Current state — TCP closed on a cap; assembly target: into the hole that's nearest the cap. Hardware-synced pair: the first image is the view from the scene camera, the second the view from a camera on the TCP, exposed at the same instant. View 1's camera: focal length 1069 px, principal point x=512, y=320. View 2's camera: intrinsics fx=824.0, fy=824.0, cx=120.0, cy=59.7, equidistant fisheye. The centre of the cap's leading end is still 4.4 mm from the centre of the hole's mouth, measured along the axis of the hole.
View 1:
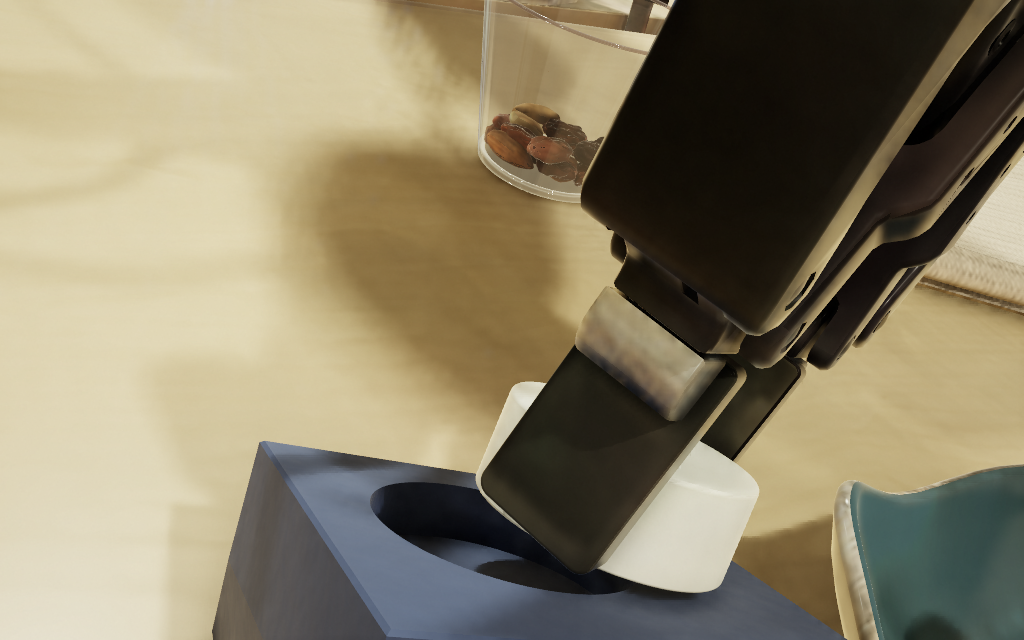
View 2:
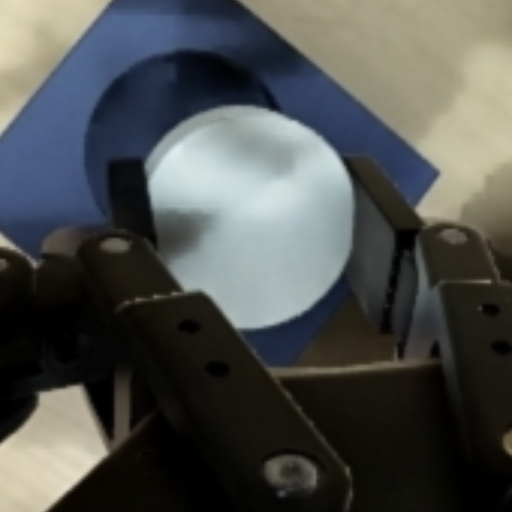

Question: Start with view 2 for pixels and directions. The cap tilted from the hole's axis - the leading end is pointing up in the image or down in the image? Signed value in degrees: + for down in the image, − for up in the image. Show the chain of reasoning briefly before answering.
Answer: Leading end at x=236, y=208
10 mm back along its center line: x=245, y=217
If it were straight, that would be at x=244, y=212
The difference has a component of 5.0 px down in the image
At about 4.9 px/mm, that's 5.0 / 4.9 = 1.0 mm
Its tail end leans asin(1.0 / 10) = 6° that way, so its leading end points up in the image
Final answer: -6
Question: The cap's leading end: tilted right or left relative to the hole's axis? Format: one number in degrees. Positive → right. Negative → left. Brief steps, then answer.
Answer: Leading end at x=236, y=208
10 mm back along its center line: x=245, y=217
If it were straight, that would be at x=244, y=212
The difference has a component of 0.4 px right
At about 4.86 px/mm, that's 0.4 / 4.86 = 0.1 mm
Its tail end leans asin(0.1 / 10) = 1° that way, so its leading end points left
Final answer: -1
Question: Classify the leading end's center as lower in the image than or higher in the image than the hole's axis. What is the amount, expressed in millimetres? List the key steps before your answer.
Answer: Leading end at x=236, y=208, hole at x=188, y=153
Gap along the axis ≈ 4.4 mm
Pushed straight in, it lands at x=233, y=206
Its miss has a component of 53.5 px down in the image
Scale that way ≈ 4.56 px/mm
Offset = 53.5 / 4.56 = 11.7 mm
Final answer: 11.7 mm lower
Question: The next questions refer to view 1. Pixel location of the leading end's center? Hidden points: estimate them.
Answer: x=597, y=525
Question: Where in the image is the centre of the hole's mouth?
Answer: x=504, y=533
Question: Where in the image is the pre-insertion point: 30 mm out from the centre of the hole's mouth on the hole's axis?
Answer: x=555, y=358
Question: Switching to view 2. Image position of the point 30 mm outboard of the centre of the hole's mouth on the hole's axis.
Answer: x=206, y=158
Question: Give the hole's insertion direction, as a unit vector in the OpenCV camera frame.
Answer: [-0.03, 0.08, 1.00]
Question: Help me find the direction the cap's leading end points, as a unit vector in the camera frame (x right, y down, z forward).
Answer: [-0.03, -0.02, 1.00]
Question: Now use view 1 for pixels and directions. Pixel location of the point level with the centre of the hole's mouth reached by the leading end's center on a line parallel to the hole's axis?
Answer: x=590, y=549
